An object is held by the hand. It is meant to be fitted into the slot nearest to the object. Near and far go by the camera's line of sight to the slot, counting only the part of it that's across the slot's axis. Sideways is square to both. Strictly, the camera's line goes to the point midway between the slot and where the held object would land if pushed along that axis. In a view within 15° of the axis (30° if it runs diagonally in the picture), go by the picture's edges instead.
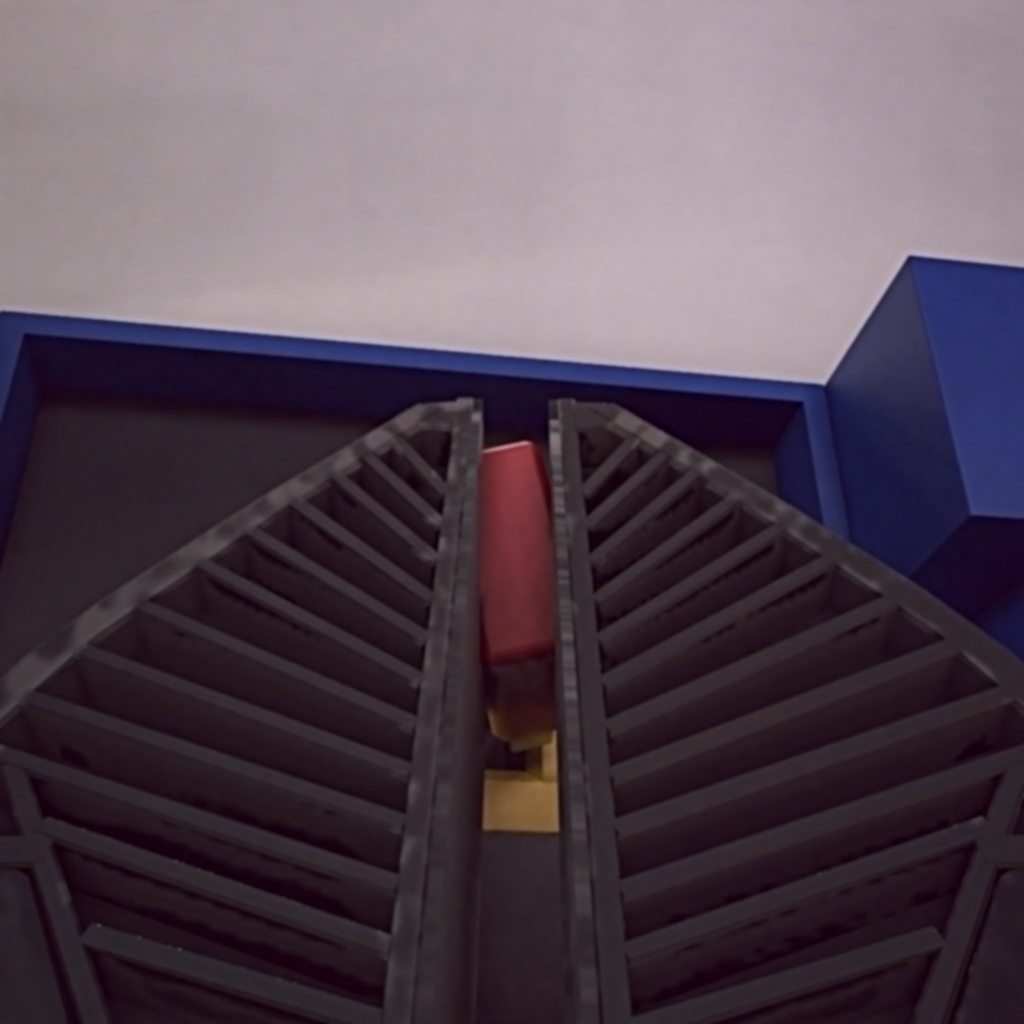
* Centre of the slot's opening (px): (499, 705)
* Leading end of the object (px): (519, 693)
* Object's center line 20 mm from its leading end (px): (516, 637)
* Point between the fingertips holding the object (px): (519, 545)
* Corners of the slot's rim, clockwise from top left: (463, 638), (535, 642), (537, 776), (461, 773)
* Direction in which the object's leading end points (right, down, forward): [0.02, 0.39, 0.92]
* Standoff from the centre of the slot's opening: 2.7 mm
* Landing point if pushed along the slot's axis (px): (515, 703)
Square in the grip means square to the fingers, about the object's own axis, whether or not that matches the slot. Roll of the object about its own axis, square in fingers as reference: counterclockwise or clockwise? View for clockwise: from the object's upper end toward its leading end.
Counterclockwise
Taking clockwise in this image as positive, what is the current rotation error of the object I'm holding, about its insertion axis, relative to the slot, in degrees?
-13°
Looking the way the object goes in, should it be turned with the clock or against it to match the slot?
With it
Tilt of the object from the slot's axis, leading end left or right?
Right
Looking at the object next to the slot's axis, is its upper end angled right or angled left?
Left
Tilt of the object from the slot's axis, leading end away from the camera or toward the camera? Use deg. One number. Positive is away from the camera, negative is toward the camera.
11
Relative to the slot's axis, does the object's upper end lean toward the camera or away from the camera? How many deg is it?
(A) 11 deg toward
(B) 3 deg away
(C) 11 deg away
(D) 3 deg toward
A
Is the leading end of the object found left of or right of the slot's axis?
Right
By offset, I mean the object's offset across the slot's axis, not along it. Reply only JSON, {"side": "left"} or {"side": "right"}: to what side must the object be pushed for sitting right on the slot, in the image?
{"side": "left"}
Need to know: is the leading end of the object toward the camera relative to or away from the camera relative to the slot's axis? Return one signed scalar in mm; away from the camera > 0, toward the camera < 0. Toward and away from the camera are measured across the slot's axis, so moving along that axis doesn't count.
1.0
